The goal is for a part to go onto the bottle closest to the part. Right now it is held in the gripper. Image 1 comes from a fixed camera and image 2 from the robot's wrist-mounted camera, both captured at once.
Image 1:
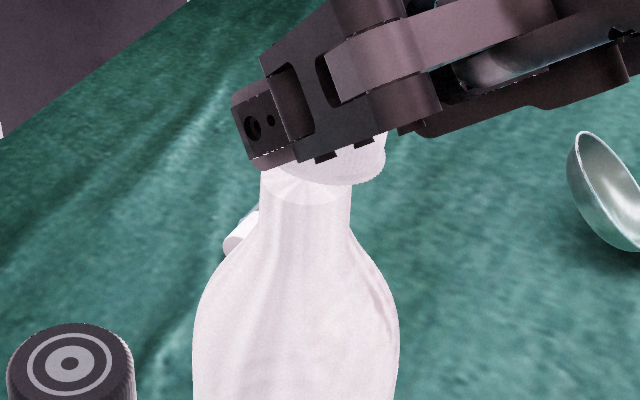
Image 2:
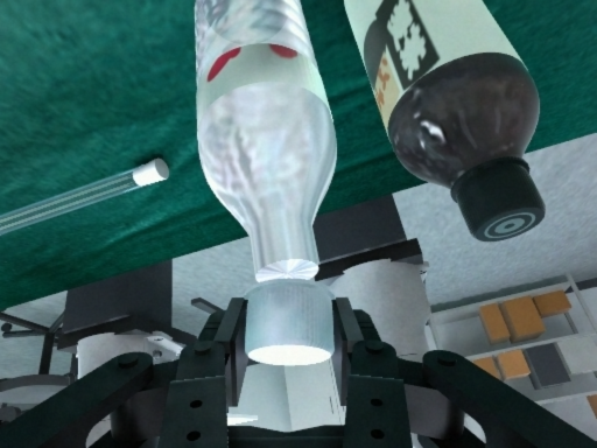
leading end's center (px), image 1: [322, 149]
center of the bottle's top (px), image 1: [306, 175]
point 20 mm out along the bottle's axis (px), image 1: [309, 116]
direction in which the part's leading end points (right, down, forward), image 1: [-0.18, 0.81, 0.56]
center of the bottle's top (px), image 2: [287, 274]
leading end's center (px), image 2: [290, 296]
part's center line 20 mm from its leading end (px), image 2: [289, 350]
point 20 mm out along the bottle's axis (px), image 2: [294, 322]
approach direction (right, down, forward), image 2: [-0.15, -0.86, 0.49]
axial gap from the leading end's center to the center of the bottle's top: 11.6 mm
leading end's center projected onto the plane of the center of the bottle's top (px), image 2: [285, 269]
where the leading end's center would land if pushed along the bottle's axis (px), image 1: [320, 183]
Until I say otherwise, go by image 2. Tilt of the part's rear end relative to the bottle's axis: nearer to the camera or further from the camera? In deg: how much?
nearer, 2°
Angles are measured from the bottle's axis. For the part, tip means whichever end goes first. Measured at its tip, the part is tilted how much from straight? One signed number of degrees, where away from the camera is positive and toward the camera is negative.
+2°
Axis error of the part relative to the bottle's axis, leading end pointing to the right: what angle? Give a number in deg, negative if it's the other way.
9
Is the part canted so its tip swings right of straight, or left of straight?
Right
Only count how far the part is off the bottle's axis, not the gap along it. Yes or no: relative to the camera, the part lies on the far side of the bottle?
No
